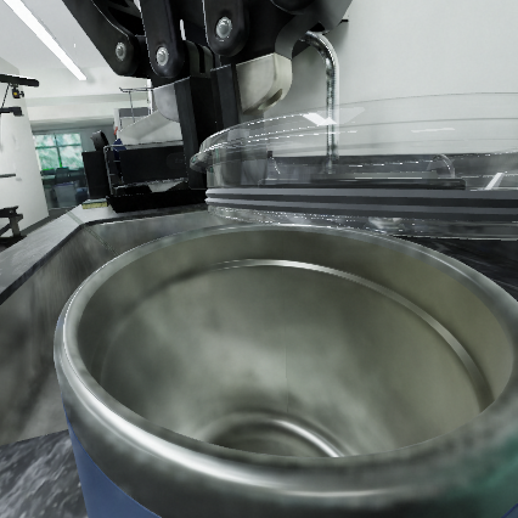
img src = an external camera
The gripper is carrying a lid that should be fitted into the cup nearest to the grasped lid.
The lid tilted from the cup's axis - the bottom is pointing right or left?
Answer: left

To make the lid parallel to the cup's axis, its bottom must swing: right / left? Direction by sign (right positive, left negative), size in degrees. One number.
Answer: 3

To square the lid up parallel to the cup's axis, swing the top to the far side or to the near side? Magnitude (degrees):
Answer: near side, 10°

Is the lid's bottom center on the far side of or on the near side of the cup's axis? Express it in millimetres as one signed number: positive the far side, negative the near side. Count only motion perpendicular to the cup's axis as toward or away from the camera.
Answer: 21.5

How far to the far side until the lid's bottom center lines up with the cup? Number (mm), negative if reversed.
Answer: -21.5
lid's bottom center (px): [348, 216]
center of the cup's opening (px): [259, 267]
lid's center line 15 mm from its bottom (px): [350, 163]
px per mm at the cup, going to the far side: 1.8
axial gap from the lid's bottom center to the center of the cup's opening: 7.5 mm
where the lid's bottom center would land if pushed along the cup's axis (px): [347, 241]
